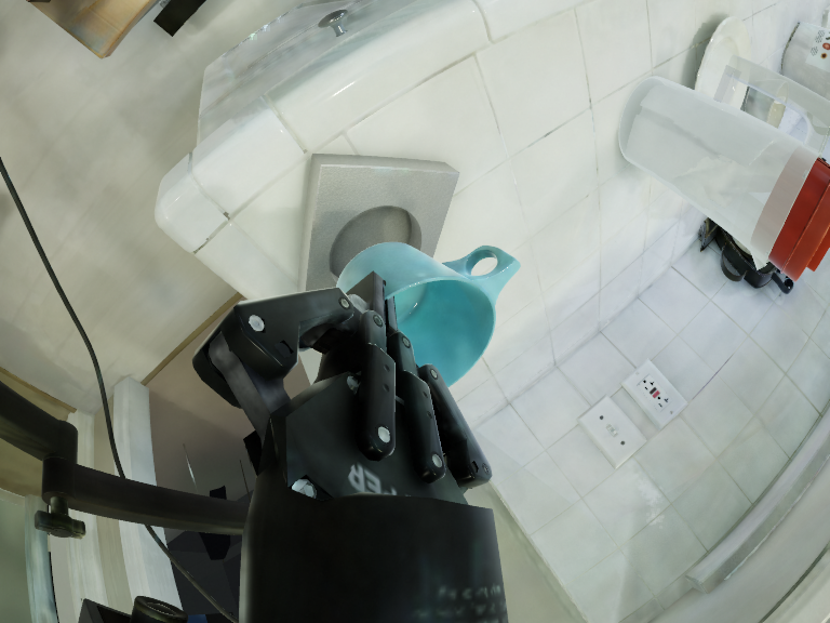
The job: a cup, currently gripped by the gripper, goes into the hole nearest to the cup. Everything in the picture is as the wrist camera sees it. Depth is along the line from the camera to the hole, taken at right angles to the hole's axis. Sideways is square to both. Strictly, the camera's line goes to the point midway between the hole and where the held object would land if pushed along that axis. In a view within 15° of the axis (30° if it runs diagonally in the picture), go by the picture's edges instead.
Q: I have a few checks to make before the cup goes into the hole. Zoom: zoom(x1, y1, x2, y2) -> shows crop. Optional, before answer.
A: zoom(230, 110, 500, 380)
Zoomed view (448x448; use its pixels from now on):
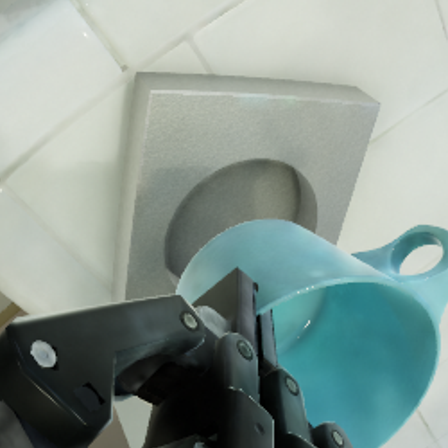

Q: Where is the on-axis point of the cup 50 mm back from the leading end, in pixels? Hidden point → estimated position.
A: (304, 369)

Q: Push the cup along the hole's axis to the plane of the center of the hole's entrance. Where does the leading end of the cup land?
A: (219, 242)

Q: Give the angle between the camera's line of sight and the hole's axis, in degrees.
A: 41°

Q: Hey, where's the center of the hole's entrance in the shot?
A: (244, 237)

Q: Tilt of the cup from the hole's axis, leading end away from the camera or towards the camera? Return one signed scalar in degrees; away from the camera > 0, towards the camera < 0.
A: 5

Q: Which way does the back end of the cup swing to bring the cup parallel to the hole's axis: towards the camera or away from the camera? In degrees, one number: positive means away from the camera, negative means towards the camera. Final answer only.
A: 5

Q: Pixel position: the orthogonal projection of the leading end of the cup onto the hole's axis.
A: (280, 285)

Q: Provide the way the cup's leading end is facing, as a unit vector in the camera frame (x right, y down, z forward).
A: [-0.43, -0.59, 0.69]

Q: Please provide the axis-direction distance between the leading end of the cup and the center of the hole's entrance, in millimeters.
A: 37 mm

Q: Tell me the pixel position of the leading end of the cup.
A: (252, 292)

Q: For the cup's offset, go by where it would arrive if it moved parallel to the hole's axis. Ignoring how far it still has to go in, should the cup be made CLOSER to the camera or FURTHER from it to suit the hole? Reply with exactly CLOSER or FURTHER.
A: FURTHER

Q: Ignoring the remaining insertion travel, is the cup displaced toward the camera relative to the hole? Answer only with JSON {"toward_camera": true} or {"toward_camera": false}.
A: {"toward_camera": true}
